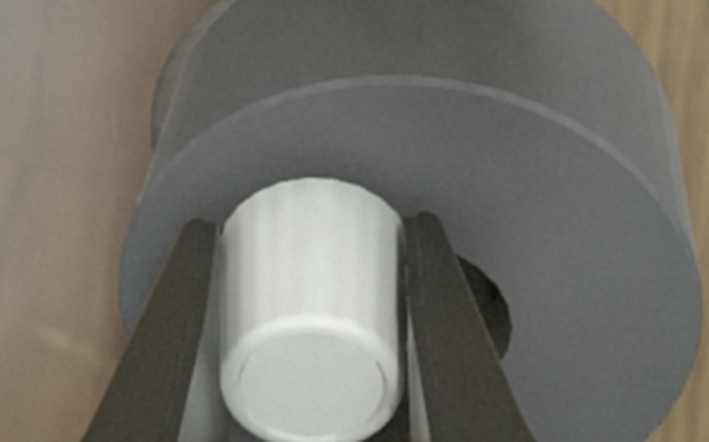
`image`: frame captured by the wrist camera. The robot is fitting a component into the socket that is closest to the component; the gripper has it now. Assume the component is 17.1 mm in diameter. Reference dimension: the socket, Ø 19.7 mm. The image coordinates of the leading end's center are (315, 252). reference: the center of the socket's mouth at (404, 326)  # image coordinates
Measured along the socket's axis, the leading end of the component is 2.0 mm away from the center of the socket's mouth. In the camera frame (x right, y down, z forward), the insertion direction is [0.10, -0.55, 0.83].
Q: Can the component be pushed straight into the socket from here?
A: Not yet. Tilt the component's back end 5 degrees left, pivoting on its leading end. Shift the component 8.8 mm right and 9.1 mm away from the camera. Then slide it straight in.
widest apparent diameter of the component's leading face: 194 px
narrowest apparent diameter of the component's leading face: 150 px
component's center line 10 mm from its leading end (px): (313, 328)
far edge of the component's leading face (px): (308, 324)
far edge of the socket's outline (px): (393, 402)
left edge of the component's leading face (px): (218, 245)
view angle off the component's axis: 39 degrees
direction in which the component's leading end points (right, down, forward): [0.01, -0.56, 0.83]
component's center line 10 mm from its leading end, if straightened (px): (302, 328)
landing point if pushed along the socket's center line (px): (317, 238)
